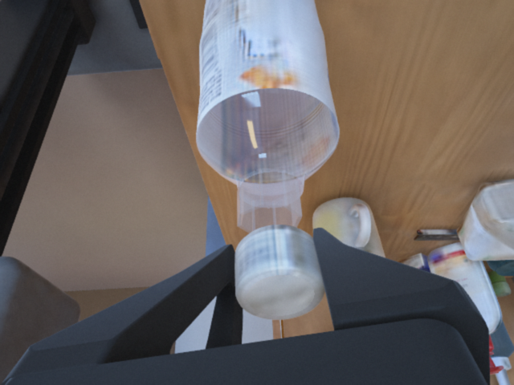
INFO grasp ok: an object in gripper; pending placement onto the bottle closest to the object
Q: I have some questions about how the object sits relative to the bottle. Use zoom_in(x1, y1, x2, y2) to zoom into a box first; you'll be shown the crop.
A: zoom_in(190, 180, 340, 330)
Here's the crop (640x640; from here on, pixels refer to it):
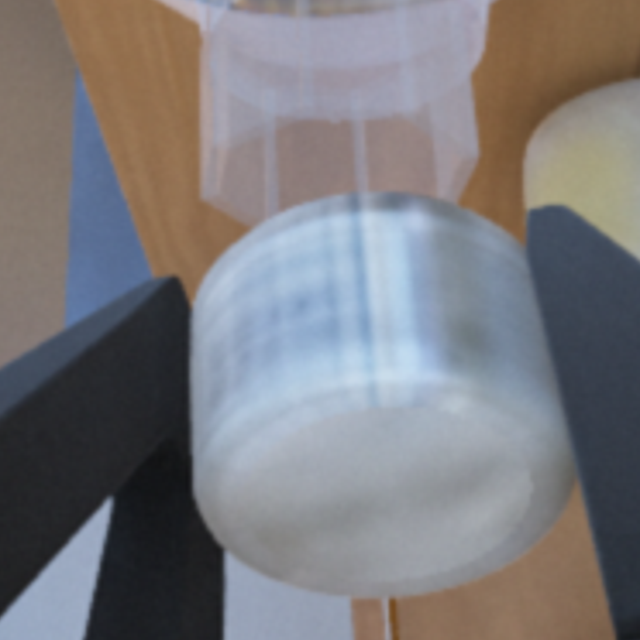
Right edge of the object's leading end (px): [532, 292]
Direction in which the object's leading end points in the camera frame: [-0.03, -0.63, 0.77]
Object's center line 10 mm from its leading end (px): [377, 399]
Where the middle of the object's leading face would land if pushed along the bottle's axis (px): [361, 192]

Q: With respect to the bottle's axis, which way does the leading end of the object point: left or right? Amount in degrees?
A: 1 degree left

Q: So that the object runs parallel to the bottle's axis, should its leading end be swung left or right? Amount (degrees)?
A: 1 degree right
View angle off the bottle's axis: 61 degrees
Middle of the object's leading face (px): [369, 304]

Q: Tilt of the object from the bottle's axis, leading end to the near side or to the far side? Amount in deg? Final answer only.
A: 17 degrees to the far side

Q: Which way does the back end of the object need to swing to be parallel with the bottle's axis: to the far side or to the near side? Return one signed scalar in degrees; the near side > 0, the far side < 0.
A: -17

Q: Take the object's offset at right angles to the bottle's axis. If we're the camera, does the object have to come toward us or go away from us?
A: toward us
